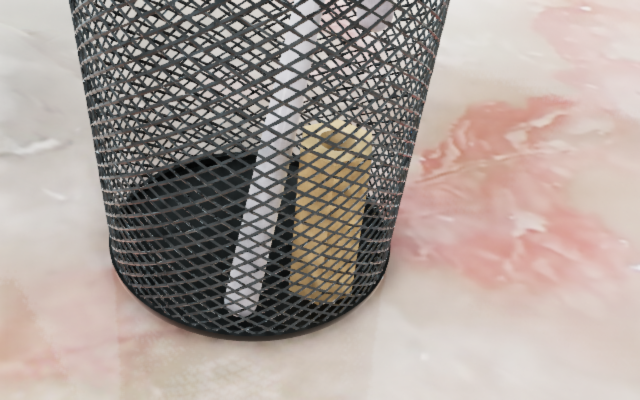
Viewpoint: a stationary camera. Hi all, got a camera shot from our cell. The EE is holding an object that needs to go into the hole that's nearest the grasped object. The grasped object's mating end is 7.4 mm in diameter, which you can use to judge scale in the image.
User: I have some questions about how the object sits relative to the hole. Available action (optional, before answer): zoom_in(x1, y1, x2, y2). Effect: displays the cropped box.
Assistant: zoom_in(250, 0, 500, 250)
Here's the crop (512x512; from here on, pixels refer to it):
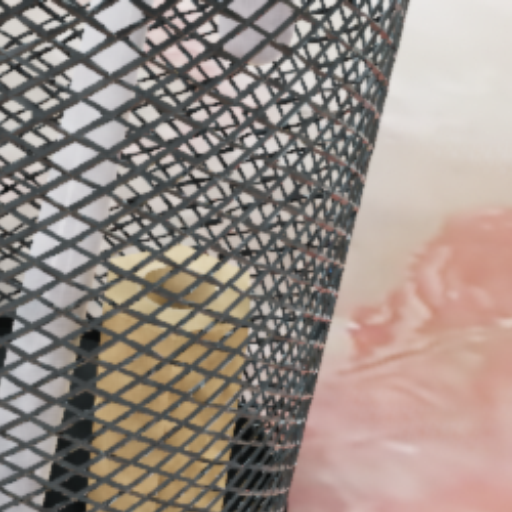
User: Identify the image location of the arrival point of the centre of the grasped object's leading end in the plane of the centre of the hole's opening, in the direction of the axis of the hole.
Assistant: (222,296)
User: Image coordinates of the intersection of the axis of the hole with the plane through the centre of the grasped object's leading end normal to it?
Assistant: (206,53)
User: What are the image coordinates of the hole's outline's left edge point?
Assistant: (140,282)
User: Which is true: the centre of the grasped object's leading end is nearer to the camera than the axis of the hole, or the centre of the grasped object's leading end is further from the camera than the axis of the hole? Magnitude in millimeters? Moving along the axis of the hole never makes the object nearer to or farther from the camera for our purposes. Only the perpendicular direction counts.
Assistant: 0.6 mm nearer
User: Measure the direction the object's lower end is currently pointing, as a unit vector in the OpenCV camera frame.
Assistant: [0.01, 0.78, 0.62]
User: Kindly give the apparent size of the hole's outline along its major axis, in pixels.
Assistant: 77
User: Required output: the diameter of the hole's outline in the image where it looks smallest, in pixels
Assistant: 42
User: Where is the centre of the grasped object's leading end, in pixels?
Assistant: (255,62)
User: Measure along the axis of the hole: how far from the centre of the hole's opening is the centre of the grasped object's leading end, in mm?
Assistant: 28.0 mm
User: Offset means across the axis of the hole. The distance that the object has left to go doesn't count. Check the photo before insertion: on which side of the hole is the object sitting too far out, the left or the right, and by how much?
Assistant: The right, 4.9 mm
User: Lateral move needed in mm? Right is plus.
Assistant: -4.9 mm
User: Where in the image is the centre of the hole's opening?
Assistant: (178,287)
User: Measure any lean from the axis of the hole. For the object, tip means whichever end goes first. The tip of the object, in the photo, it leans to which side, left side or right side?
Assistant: right
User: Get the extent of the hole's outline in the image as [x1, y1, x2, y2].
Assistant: [140, 266, 216, 309]
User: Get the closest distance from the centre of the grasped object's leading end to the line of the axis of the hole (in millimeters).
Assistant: 5.0
